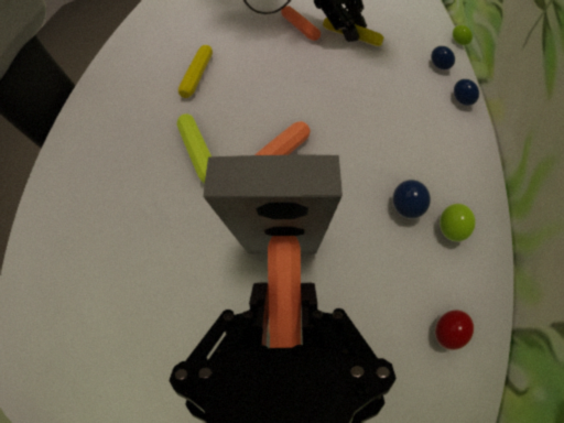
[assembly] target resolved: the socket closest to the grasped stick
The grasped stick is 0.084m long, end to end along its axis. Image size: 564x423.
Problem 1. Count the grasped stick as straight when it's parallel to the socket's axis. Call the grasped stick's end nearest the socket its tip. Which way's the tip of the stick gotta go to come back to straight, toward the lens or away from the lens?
Away
